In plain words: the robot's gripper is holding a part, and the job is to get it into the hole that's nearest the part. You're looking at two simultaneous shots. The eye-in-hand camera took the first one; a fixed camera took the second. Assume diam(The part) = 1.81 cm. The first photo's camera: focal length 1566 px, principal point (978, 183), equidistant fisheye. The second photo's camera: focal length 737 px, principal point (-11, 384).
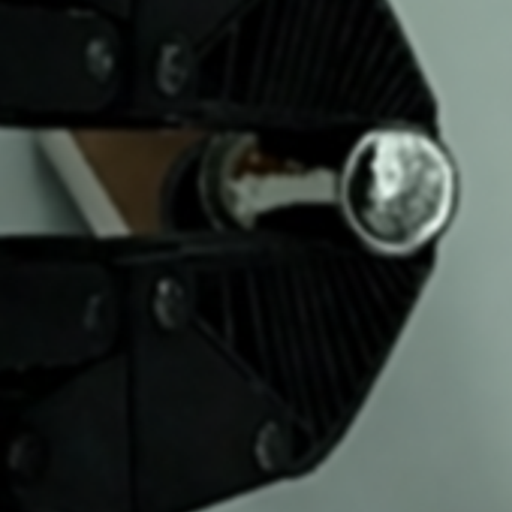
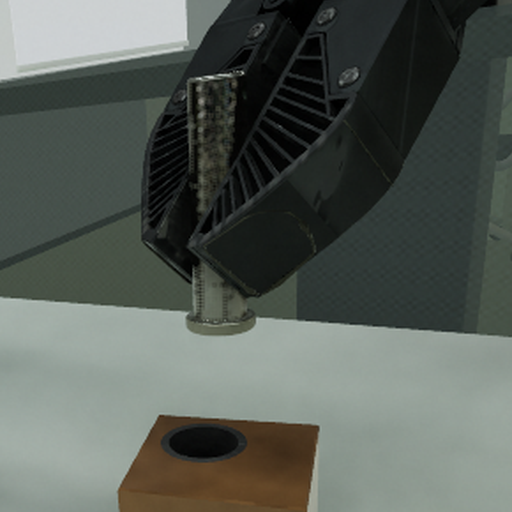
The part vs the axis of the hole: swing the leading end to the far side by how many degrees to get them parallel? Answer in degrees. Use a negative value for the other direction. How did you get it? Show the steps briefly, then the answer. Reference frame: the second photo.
If it were straight, the part would be seen about 70° from end-on
It's seen about 73° from end-on
Its rear end leans 73 - 70 = 3° to the far side, so its leading end points to the near side
Answer: 3

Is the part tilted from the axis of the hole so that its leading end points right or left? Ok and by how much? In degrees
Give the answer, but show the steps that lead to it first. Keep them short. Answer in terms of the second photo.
Leading end at (220, 327)
50 mm back along its center line: (217, 133)
If it were straight, that would be at (215, 134)
The difference has a component of 2.1 px right
At about 4.28 px/mm, that's 2.1 / 4.28 = 0.5 mm
Its rear end leans asin(0.5 / 50) = 1° that way, so its leading end points left
Answer: left, 1 degree

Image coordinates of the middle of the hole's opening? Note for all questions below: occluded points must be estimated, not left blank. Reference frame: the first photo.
(230, 208)

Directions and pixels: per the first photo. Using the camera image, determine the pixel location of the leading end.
(261, 181)

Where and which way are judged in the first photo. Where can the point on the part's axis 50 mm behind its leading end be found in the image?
(361, 187)

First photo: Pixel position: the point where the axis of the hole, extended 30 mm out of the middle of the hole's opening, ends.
(279, 209)

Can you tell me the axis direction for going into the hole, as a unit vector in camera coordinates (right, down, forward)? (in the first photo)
[-0.66, 0.00, 0.75]

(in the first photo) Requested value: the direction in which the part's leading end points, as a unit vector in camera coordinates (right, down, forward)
[-0.63, -0.01, 0.78]

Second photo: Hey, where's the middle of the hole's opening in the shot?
(203, 441)

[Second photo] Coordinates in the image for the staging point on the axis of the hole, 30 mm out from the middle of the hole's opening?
(199, 345)

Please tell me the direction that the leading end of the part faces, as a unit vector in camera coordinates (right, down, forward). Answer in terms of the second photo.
[0.13, 0.93, 0.35]

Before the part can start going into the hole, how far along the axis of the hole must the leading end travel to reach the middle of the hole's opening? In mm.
35.1 mm

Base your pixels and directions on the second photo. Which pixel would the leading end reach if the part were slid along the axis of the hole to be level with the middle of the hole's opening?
(223, 441)

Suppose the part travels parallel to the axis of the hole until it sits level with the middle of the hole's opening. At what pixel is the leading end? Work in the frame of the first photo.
(206, 182)

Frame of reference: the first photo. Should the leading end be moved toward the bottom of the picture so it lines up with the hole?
yes
